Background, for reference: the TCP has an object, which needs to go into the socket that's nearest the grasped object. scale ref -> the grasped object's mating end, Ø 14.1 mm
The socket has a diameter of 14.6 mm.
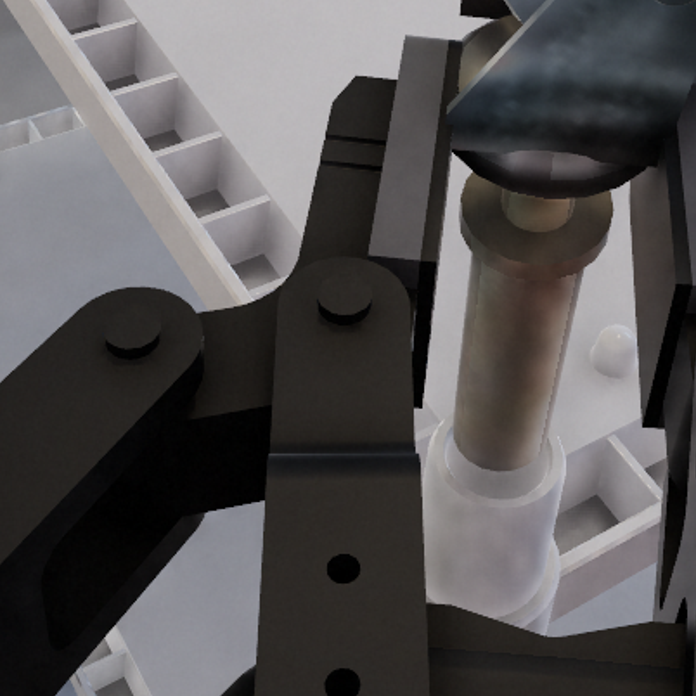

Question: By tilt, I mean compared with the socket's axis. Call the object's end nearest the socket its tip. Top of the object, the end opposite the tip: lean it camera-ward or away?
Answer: Away
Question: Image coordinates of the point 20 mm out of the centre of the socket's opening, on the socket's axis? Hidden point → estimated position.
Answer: [516, 360]
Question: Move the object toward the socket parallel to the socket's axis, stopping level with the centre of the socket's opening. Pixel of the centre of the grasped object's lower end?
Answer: [497, 449]
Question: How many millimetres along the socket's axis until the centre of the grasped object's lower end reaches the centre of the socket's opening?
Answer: 2 mm
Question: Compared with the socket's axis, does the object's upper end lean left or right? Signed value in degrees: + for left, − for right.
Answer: -1.1
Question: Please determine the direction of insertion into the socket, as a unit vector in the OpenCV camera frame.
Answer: [-0.13, 0.79, 0.59]
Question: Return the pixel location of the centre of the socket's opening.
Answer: [498, 452]
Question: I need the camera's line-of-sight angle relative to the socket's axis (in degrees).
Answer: 37.9
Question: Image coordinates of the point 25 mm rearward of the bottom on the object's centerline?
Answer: [522, 338]
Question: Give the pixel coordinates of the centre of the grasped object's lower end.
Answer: [499, 440]
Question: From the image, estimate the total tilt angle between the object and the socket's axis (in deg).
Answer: 6.0
